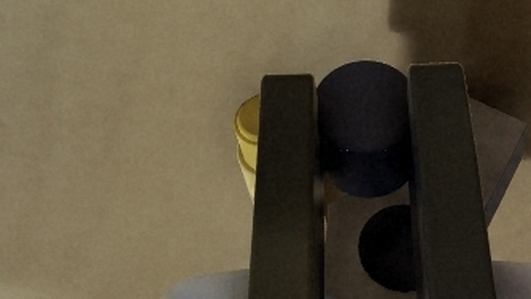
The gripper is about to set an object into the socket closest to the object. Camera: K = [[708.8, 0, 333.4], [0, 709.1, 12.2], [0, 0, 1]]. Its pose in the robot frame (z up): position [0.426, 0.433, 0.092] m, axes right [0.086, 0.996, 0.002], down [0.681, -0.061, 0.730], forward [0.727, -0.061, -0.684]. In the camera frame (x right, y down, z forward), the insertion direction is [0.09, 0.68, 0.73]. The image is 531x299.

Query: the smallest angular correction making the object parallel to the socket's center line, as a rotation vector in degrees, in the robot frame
[0, -5, 1]
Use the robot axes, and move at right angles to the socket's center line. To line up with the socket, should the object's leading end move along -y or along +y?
+y
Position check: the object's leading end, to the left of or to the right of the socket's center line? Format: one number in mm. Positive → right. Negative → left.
-4.9
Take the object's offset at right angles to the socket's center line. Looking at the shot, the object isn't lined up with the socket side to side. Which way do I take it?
Right
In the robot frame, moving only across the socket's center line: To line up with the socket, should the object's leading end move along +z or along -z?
+z
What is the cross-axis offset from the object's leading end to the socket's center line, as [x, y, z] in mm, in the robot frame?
[0.0, 4.9, 3.0]
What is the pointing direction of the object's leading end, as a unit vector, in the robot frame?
[1.00, -0.01, -0.09]
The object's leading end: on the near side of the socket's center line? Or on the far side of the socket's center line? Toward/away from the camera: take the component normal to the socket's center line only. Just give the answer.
far side
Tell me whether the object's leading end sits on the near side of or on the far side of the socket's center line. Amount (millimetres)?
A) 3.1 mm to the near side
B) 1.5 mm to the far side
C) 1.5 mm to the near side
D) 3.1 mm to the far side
D
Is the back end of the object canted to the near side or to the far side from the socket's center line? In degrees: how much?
near side, 5°
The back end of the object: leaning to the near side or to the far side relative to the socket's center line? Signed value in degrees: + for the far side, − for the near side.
-5
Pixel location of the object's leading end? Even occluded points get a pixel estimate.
[368, 151]
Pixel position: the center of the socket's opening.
[403, 246]
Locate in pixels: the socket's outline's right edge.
[449, 244]
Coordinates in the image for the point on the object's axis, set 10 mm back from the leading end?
[366, 119]
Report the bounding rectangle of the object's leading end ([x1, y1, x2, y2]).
[318, 107, 418, 198]
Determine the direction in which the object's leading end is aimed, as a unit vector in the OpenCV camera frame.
[0.08, 0.61, 0.79]
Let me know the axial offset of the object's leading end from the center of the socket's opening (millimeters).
27.8 mm
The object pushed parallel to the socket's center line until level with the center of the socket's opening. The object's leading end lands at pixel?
[376, 231]
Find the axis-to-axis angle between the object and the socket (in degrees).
5°
